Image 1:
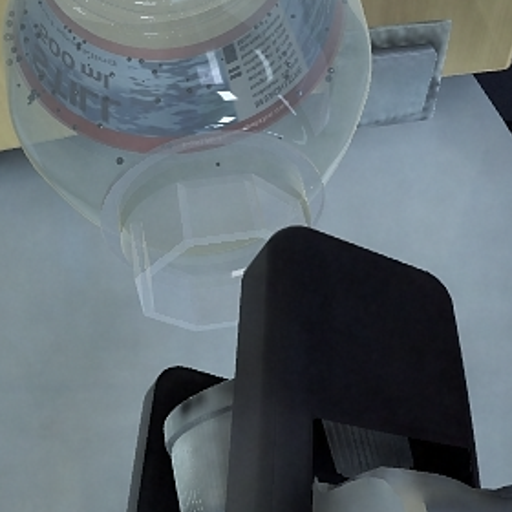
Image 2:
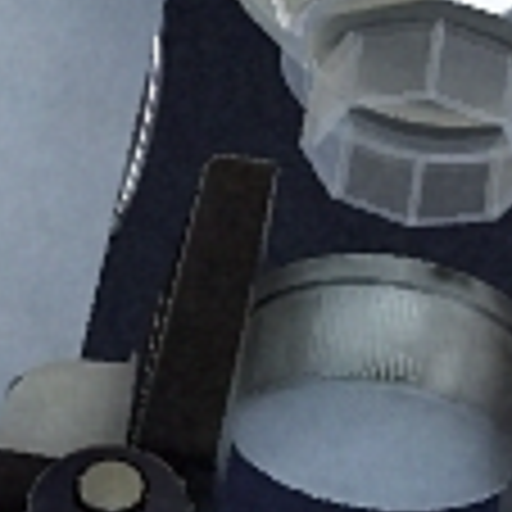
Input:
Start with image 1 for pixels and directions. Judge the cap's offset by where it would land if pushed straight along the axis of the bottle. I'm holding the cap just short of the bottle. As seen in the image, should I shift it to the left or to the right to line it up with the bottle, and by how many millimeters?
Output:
To the left, 4.2 mm
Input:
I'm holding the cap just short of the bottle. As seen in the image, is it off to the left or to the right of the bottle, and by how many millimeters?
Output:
To the right, 4.2 mm
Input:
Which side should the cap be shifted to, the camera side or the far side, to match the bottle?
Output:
The camera side, 3.0 mm.
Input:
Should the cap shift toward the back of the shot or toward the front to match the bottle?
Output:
Toward the front
